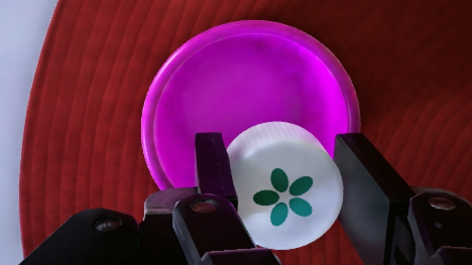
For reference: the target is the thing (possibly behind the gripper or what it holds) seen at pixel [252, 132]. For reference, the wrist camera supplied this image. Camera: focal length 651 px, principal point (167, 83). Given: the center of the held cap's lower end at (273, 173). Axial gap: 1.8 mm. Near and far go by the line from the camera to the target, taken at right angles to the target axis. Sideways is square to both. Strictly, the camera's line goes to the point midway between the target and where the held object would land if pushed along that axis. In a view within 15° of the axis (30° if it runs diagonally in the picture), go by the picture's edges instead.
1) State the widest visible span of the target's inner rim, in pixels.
199 px
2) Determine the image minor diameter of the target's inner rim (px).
190 px
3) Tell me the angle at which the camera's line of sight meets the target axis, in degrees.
19°
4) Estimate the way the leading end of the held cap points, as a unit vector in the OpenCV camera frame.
[-0.02, -0.23, 0.97]
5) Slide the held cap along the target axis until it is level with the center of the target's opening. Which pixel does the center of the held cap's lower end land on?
(272, 170)
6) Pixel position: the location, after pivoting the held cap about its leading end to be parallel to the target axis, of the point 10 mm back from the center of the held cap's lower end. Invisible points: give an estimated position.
(281, 186)
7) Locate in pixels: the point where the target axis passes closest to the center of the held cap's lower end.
(253, 134)
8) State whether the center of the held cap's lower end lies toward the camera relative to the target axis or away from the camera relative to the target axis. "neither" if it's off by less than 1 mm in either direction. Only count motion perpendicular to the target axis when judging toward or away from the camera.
Away
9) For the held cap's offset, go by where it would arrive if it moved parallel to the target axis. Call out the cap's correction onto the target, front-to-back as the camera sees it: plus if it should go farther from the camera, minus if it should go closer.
-12.5 mm
